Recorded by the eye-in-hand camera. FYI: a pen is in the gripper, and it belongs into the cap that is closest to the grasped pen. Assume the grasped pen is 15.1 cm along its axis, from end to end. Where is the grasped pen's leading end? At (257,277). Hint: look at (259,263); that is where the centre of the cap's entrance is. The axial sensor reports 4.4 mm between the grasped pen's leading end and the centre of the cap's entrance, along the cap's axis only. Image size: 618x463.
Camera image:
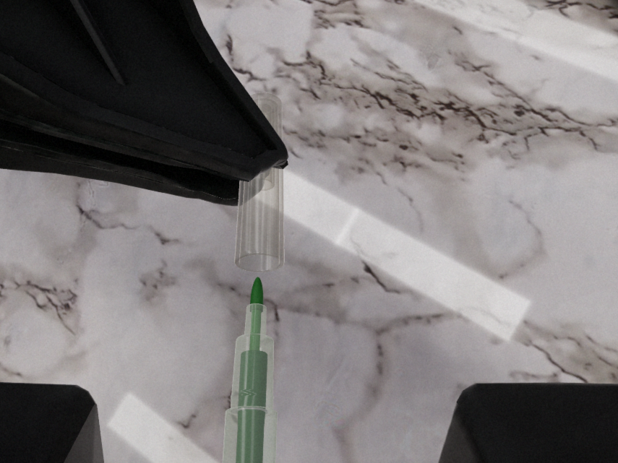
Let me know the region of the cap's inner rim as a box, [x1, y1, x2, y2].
[239, 255, 279, 270]
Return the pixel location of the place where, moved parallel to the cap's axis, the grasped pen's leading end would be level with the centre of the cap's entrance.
(258,257)
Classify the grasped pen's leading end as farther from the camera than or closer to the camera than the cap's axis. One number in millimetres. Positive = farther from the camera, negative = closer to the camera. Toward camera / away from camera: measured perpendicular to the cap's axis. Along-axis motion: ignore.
-3.2
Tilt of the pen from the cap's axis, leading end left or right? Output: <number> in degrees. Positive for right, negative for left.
1
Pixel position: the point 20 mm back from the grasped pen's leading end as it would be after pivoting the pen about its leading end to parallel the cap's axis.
(255,374)
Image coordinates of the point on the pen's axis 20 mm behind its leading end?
(253,374)
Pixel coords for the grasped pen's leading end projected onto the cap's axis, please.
(259,282)
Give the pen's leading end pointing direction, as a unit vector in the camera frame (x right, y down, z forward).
[0.00, -0.88, 0.48]
